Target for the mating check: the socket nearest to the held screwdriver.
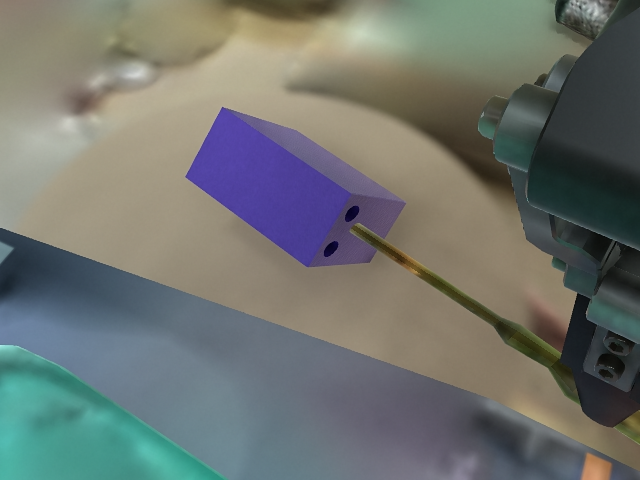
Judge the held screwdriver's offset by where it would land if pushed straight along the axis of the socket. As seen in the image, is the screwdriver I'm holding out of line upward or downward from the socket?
downward
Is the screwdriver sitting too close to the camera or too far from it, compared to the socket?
Too close
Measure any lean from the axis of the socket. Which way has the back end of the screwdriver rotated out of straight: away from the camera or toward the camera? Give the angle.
Away from the camera, 7°
